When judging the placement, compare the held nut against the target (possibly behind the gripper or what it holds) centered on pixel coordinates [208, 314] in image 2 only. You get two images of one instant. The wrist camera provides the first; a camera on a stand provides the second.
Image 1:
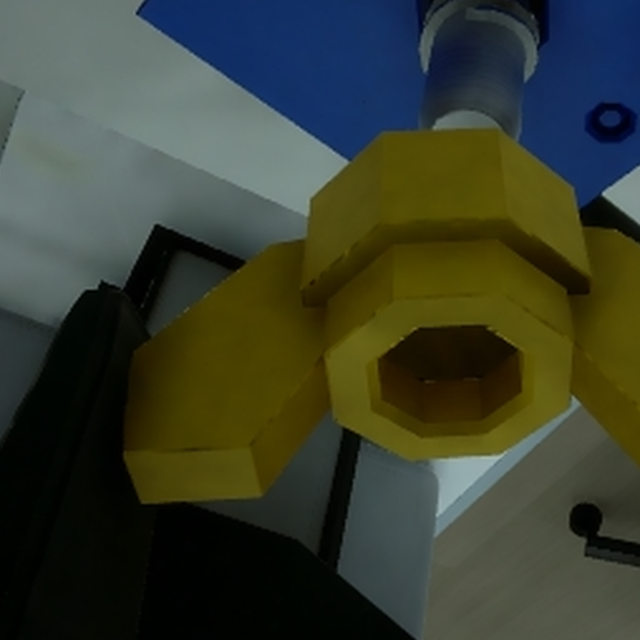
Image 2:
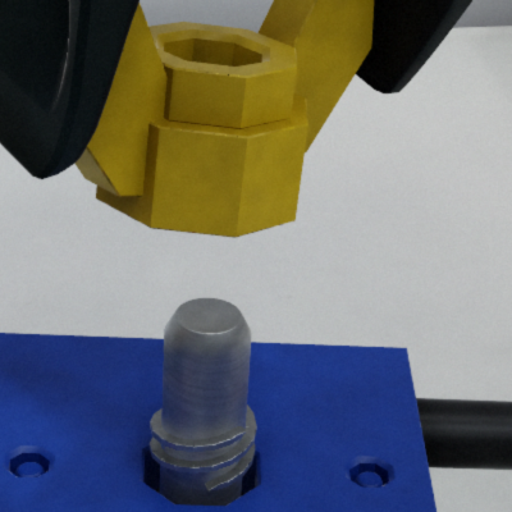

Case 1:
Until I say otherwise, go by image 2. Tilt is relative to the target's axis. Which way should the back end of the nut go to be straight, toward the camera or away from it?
Toward the camera, by 7°.

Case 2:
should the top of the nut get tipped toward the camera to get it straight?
yes

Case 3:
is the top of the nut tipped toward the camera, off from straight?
no

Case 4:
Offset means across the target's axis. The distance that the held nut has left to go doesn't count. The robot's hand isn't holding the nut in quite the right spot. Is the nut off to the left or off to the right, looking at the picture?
It's off to the left.

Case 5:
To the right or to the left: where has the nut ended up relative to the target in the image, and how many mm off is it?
To the left, 3 mm

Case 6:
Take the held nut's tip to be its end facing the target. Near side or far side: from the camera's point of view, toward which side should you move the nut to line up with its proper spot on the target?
Near side

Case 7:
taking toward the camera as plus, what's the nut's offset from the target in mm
-1 mm

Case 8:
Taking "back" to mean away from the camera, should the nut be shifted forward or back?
forward

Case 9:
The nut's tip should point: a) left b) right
b

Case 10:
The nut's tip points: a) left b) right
a

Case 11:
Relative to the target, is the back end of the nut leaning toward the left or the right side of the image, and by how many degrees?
Toward the right side, 3 degrees
